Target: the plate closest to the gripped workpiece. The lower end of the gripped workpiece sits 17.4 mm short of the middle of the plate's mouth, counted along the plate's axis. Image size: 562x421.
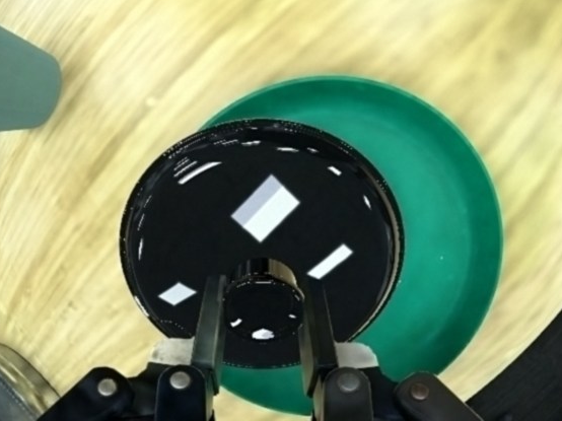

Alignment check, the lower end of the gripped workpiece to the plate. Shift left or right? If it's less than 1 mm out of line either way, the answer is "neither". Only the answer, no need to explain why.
right

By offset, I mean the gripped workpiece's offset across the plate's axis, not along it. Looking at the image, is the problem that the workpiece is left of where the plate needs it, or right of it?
It's left of it.

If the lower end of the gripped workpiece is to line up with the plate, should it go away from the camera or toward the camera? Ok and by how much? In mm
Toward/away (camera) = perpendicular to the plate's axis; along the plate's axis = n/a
away, 7.7 mm

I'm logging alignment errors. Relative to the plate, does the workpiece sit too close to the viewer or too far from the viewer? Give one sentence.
It sits too close to the viewer.

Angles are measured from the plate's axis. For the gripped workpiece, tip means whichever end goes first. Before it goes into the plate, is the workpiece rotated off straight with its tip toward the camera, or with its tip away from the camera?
It's rotated with its tip toward the camera.

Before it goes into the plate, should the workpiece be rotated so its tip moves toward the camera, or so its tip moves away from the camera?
It should be rotated so its tip moves away from the camera.

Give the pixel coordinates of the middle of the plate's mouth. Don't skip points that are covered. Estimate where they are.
(331, 278)

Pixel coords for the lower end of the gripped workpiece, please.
(262, 270)

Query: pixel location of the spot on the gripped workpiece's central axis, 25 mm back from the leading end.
(262, 309)

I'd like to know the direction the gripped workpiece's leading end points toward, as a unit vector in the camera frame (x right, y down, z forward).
[-0.01, -0.26, 0.96]

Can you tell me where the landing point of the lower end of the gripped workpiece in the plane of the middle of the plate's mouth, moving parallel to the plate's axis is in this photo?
(267, 257)

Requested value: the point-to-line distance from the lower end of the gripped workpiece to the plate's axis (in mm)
31.1 mm
